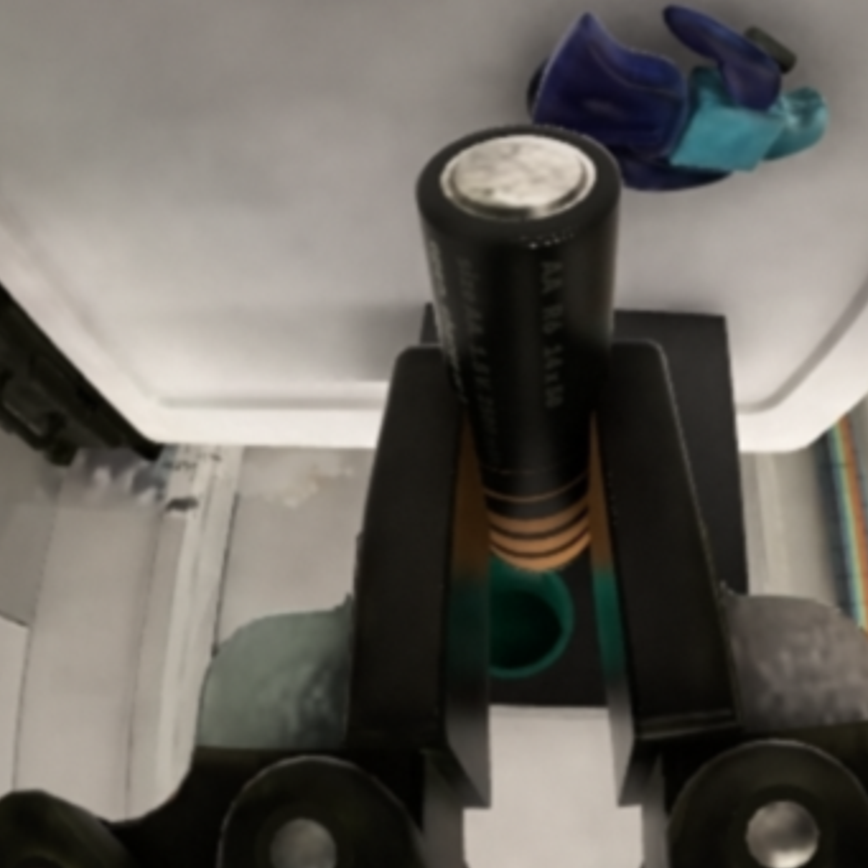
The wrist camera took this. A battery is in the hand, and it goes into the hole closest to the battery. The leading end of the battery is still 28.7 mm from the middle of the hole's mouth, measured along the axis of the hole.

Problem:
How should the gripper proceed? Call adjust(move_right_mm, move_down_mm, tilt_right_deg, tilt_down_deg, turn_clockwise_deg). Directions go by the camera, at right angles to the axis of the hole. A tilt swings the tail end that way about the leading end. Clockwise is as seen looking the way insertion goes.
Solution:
adjust(-5.0, 5.2, 2, 8, 0)
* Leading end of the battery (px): (540, 526)
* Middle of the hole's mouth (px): (508, 614)
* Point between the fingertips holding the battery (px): (532, 410)
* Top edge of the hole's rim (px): (511, 561)
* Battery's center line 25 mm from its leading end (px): (530, 402)
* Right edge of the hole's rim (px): (564, 616)
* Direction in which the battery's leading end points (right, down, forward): [-0.06, 0.59, 0.81]
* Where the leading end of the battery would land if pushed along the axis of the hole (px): (541, 584)
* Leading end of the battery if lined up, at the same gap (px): (496, 564)
